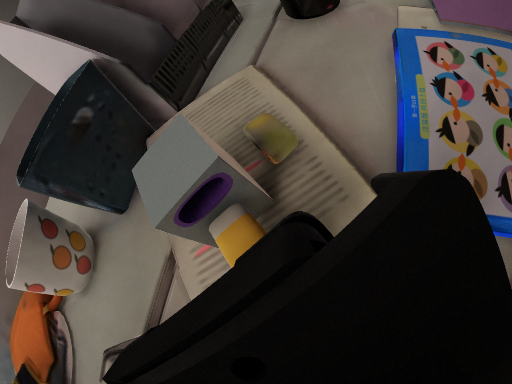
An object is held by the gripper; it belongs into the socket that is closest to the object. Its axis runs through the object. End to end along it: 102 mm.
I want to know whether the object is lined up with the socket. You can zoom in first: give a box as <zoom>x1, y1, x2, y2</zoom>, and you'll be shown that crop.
<zoom>150, 160, 280, 290</zoom>
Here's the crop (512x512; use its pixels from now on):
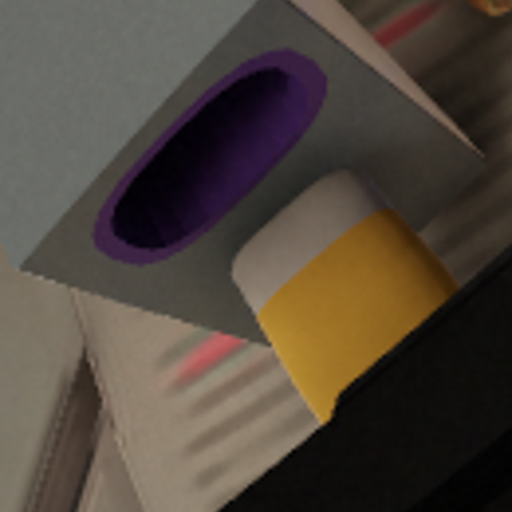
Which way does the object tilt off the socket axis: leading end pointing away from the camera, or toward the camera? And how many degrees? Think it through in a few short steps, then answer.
Leading end at (293, 217)
20 mm back along its center line: (368, 323)
If it were straight, that would be at (363, 313)
The difference has a component of 12.8 px away from the camera
At about 3.3 px/mm, that's 12.8 / 3.3 = 3.9 mm
Its tail end leans asin(3.9 / 20) = 11° that way, so its leading end points toward the camera
Answer: toward, 11 degrees
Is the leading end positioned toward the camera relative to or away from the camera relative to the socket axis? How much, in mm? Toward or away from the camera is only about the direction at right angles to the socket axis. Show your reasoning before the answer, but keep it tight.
Leading end at (293, 217), socket at (210, 163)
Gap along the axis ≈ 1.4 mm
Pushed straight in, it lands at (289, 211)
Its miss has a component of 84.6 px away from the camera
Scale that way ≈ 4.33 px/mm
Offset = 84.6 / 4.33 = 19.5 mm
Answer: away, 19.5 mm
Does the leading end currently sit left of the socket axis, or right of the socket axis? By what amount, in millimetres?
right, 5.3 mm
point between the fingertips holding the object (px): (491, 483)
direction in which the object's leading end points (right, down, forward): [-0.57, -0.71, 0.40]
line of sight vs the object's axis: 66 degrees
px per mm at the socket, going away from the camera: 4.9
